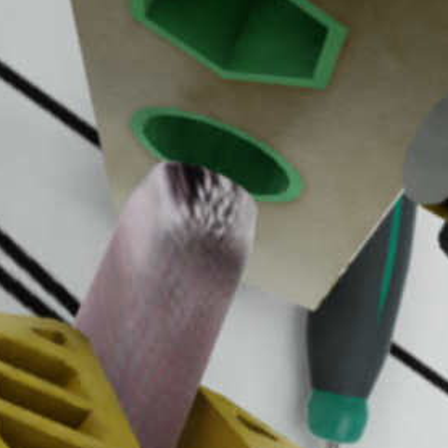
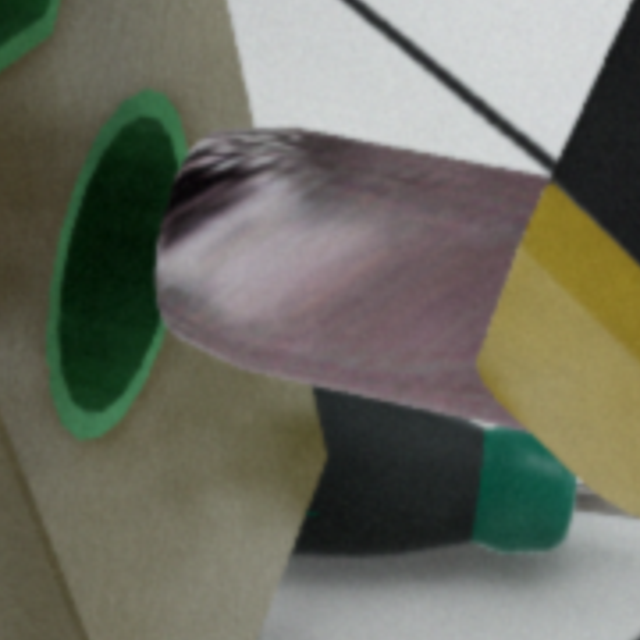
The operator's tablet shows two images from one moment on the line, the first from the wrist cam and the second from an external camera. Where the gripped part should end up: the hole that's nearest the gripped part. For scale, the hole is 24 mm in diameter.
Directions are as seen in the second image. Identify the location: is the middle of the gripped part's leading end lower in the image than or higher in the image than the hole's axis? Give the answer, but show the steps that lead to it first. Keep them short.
Leading end at (177, 229), hole at (122, 265)
Gap along the axis ≈ 5.2 mm
Pushed straight in, it lands at (115, 217)
Its miss has a component of 45.9 px up in the image
Scale that way ≈ 12.68 px/mm
Offset = 45.9 / 12.68 = 3.6 mm
=> Higher

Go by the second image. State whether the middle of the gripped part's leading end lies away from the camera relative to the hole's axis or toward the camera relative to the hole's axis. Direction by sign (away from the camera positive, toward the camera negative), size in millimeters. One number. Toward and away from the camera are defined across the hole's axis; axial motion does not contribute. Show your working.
The second image: leading end at (177, 229), hole at (122, 265)
The first image: leading end at (208, 178), hole at (214, 157)
Let g be the gap along the axis, d the offset away from the second image's camera, and s the offset downward in the second image
s ≈ -3.6 mm
In the second image it looks 3.6 mm out along the axis: 0.94 g + 0.35 d = 3.6
In the first image it looks 0.5 mm across the axis (right is positive): 0.64 d - 0.77 s = 0.5
Solving: g = 5.2 mm, d = -3.6 mm
=> -3.6

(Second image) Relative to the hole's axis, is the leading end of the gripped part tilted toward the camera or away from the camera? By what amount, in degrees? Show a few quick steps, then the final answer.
If it were straight, the gripped part would be seen about 70° from end-on
It's seen about 72° from end-on
Its rear end leans 72 - 70 = 2° away from the camera, so its leading end points toward the camera
=> Toward, 2 degrees
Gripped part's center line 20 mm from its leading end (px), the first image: (156, 306)
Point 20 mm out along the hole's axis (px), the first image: (162, 276)
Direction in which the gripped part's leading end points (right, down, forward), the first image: [0.38, -0.88, 0.29]
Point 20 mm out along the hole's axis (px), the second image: (359, 314)
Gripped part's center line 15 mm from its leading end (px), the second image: (360, 266)
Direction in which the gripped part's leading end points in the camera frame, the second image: [-0.95, -0.19, 0.25]
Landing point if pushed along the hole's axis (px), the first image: (222, 147)
